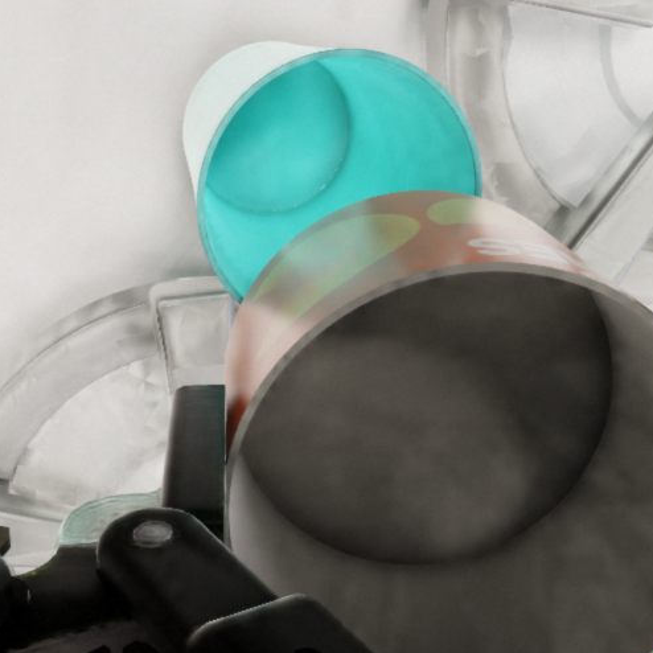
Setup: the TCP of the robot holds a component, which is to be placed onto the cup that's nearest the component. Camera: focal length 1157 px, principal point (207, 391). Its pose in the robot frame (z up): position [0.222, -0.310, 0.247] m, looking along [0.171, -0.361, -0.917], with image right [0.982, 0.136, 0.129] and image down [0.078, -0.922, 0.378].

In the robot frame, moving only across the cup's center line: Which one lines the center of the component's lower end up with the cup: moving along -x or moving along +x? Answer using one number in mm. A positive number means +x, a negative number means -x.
-16
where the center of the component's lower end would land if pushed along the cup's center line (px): (400, 363)

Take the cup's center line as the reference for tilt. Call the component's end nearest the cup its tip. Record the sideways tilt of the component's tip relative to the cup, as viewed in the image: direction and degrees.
Right, 9°
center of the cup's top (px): (341, 200)
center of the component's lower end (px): (413, 378)
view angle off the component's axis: 20 deg
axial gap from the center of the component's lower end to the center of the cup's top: 8 mm

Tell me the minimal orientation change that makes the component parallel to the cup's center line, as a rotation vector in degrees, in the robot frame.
[2, 9, 0]
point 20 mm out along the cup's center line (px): (373, 231)

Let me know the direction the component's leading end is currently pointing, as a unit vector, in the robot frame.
[0.16, -0.04, -0.99]
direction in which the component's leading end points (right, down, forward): [0.02, -0.32, 0.95]

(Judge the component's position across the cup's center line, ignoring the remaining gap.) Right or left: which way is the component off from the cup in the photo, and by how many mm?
Right, 12 mm

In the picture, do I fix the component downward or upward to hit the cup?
Fix it upward in the picture.

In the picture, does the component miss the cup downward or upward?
It misses downward in the picture.

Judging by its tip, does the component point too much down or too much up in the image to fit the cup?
down

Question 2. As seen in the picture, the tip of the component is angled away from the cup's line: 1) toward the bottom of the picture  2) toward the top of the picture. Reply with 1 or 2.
1
